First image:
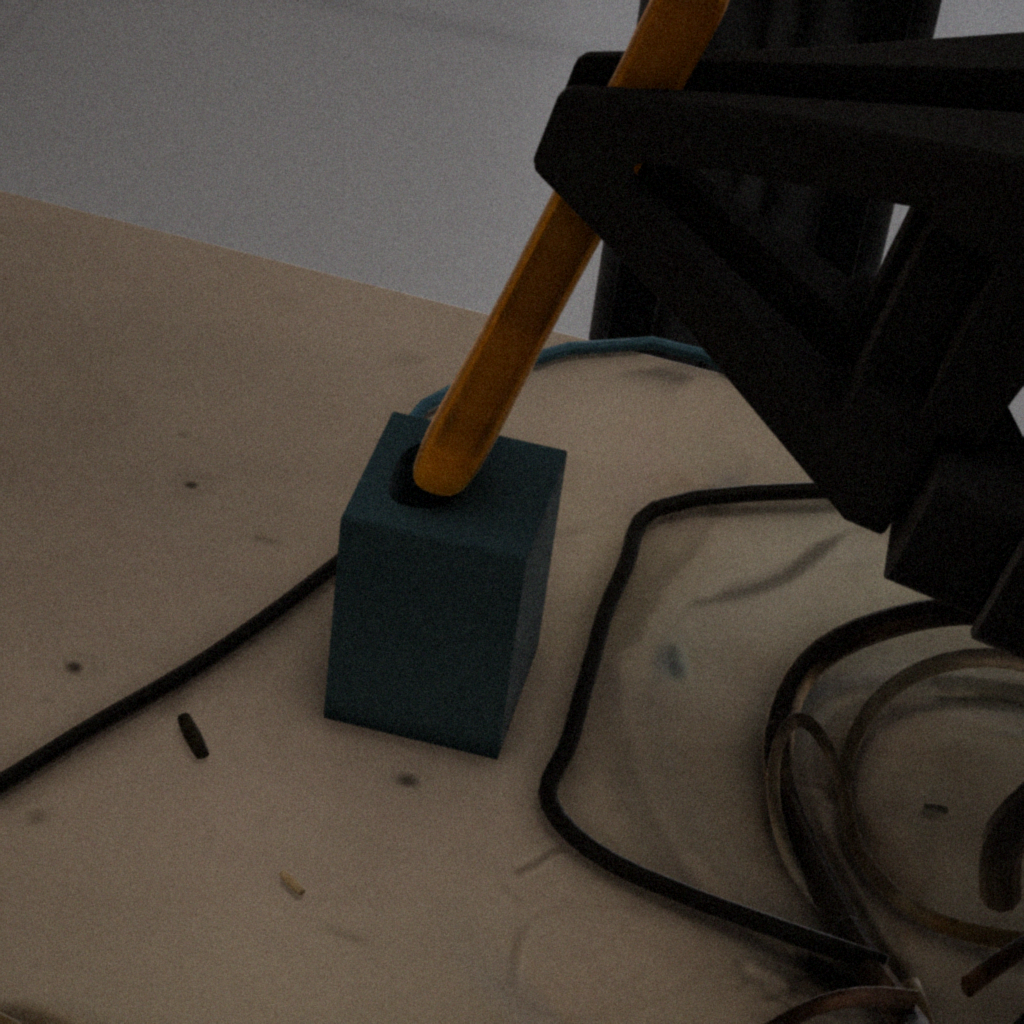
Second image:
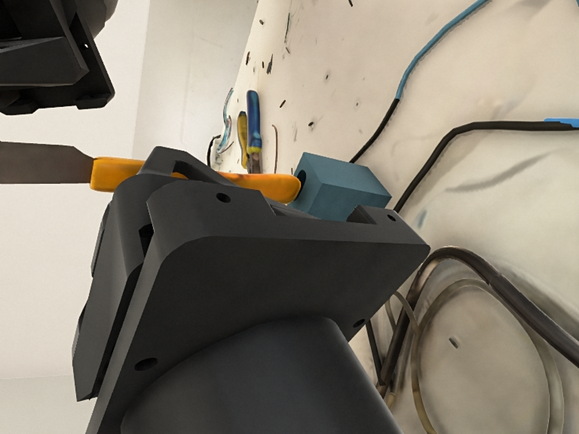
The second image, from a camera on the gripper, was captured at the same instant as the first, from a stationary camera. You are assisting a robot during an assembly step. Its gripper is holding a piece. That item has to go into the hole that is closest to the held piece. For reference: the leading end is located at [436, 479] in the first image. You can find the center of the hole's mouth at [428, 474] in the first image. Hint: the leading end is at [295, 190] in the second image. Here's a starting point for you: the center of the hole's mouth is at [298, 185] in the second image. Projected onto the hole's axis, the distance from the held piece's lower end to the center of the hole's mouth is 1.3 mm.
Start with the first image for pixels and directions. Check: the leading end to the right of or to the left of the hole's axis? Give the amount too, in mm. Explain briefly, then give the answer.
Leading end at [436, 479], hole at [428, 474]
Gap along the axis ≈ 1.3 mm
Pushed straight in, it lands at [435, 485]
Its miss has a component of 7.6 px to the right
Scale that way ≈ 5.76 px/mm
Offset = 7.6 / 5.76 = 1.3 mm
Final answer: 1.3 mm right
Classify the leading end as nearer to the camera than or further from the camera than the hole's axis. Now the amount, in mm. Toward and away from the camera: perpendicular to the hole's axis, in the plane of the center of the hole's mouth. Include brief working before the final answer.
The first image: leading end at [436, 479], hole at [428, 474]
The second image: leading end at [295, 190], hole at [298, 185]
Let g be the gap along the axis, d the offset away from the first image's camera, and s the offset to the right in the first image
s ≈ 1.3 mm
In the first image it looks -0.7 mm out along the axis: 0.8 g + 0.6 d = -0.7
In the second image it looks 3.2 mm across the axis (down is positive): -0.94 d + 0.33 s = 3.2
Solving: g = 1.3 mm, d = -2.9 mm
Final answer: 2.9 mm nearer
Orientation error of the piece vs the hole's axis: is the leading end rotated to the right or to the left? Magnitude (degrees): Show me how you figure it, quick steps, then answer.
Leading end at [436, 479]
50 mm back along its center line: [558, 251]
If it were straight, that would be at [464, 232]
The difference has a component of 96.2 px to the right
At about 6.18 px/mm, that's 96.2 / 6.18 = 15.6 mm
Its back end leans asin(15.6 / 50) = 18° that way, so its leading end points to the left
Final answer: 18° left
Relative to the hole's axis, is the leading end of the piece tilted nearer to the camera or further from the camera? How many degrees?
2° nearer
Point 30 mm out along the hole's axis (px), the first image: [444, 331]
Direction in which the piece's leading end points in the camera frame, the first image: [-0.41, 0.74, 0.54]
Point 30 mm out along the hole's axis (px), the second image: [248, 176]
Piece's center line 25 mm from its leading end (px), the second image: [260, 188]
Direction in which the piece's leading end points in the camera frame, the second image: [0.75, 0.00, 0.67]
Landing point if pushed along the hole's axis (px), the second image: [297, 191]
